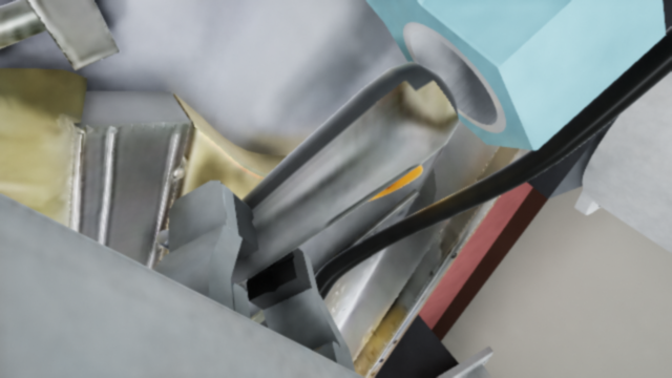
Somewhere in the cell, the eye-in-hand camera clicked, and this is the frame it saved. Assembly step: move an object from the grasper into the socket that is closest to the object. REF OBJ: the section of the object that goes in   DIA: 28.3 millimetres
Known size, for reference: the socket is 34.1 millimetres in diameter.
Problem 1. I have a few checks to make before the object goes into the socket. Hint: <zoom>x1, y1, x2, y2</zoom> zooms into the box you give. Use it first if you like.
<zoom>260, 0, 590, 330</zoom>
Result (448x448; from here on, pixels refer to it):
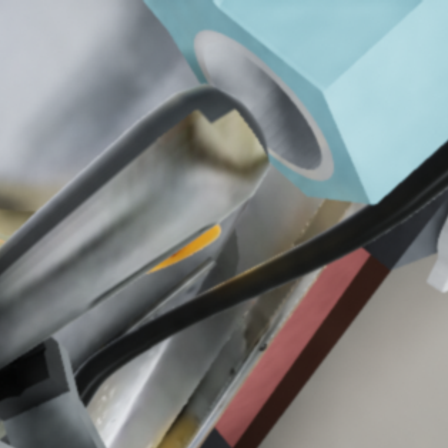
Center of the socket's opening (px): [260, 108]
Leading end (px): [250, 115]
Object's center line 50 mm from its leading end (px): [70, 257]
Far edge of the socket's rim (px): [243, 124]
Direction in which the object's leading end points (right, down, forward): [0.78, -0.61, -0.13]
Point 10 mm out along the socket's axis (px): [224, 141]
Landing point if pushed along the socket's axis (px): [255, 111]
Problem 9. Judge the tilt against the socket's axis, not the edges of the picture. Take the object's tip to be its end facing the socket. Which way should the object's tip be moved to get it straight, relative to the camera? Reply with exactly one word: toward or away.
away
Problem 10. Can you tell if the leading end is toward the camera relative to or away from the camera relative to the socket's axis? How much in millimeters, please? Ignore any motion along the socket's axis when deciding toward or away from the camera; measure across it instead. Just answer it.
Away, 3.7 mm
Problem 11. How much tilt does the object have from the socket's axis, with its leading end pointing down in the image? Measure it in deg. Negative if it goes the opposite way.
+4
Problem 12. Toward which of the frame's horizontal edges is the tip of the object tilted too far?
Toward the bottom edge
